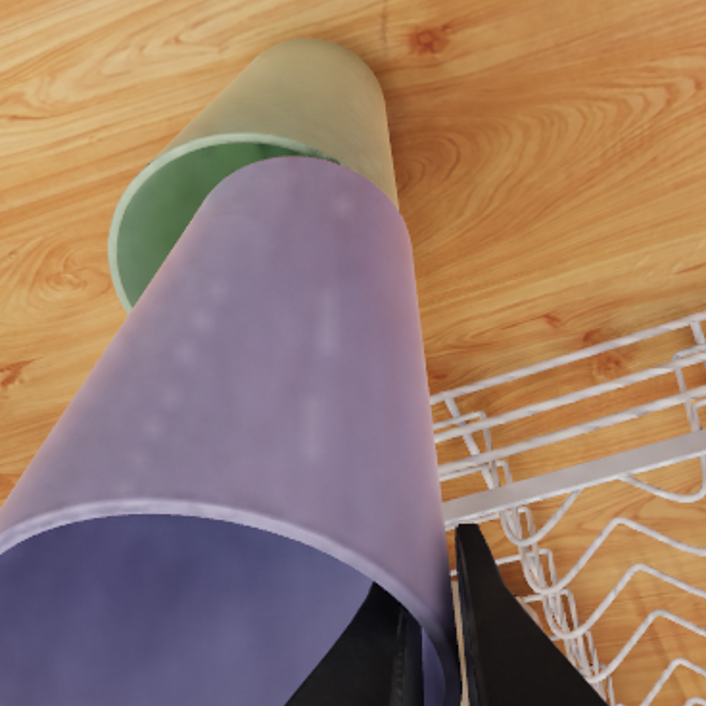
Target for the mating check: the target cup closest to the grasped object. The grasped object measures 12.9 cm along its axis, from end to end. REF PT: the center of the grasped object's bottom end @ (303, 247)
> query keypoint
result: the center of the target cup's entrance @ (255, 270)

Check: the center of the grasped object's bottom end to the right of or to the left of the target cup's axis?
Right
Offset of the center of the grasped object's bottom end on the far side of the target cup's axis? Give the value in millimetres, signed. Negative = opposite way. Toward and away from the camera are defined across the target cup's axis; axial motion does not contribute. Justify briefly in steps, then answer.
Leading end at (303, 247), target cup at (255, 270)
Gap along the axis ≈ 7.9 mm
Pushed straight in, it lands at (306, 234)
Its miss has a component of 49.8 px to the near side
Scale that way ≈ 2.94 px/mm
Offset = 49.8 / 2.94 = 16.9 mm
So: -16.9
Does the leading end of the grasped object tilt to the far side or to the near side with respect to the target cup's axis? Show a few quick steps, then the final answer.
If it were straight, the grasped object would be seen about 31° from end-on
It's seen about 36° from end-on
Its tail end leans 36 - 31 = 5° to the far side, so its leading end points to the near side
So: Near side
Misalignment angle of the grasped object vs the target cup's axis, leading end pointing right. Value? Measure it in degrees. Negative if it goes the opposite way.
-1
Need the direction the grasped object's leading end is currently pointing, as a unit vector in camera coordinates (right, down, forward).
[0.07, -0.53, 0.84]
